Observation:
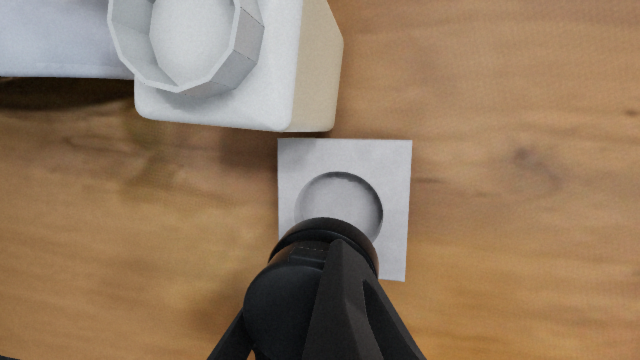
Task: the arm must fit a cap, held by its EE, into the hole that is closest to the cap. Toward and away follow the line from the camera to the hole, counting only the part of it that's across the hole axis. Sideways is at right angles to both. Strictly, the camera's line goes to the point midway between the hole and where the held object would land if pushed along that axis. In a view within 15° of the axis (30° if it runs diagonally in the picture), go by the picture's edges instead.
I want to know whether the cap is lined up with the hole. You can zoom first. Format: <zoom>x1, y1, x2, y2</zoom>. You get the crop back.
<zoom>180, 80, 460, 360</zoom>
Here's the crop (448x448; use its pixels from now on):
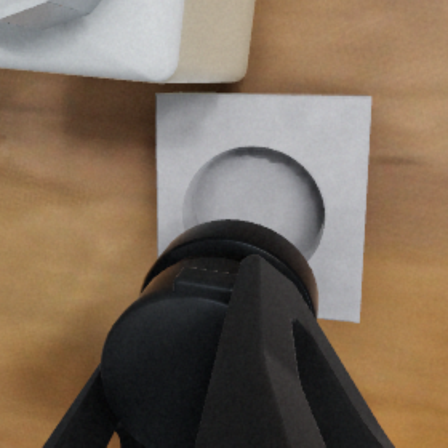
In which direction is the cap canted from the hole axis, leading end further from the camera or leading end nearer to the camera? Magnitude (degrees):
6° nearer
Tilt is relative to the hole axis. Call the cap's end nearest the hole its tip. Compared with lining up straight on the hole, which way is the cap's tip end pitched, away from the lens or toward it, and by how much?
Toward the lens, 6°
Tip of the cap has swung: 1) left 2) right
1
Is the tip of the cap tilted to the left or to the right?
The tip is tilted to the left.
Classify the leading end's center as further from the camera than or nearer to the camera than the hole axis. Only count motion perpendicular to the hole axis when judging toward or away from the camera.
further
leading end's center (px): (233, 295)
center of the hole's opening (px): (251, 216)
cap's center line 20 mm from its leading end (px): (218, 341)
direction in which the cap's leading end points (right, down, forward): [0.19, -0.26, 0.95]
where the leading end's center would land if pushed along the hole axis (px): (250, 257)
